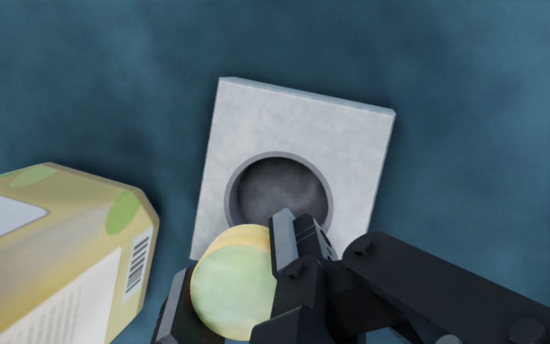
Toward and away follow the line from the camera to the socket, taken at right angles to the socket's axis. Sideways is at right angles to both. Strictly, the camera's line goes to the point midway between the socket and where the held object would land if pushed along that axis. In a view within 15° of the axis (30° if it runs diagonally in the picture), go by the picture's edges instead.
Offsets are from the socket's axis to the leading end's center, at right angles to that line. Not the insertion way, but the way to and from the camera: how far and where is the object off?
20.9 mm too far from the camera
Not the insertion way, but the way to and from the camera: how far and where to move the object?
20.9 mm closer to the camera
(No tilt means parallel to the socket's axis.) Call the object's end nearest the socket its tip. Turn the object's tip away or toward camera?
toward
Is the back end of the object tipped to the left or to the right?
right
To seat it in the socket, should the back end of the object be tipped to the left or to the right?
left
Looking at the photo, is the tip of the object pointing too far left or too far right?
It's pointing too far left.
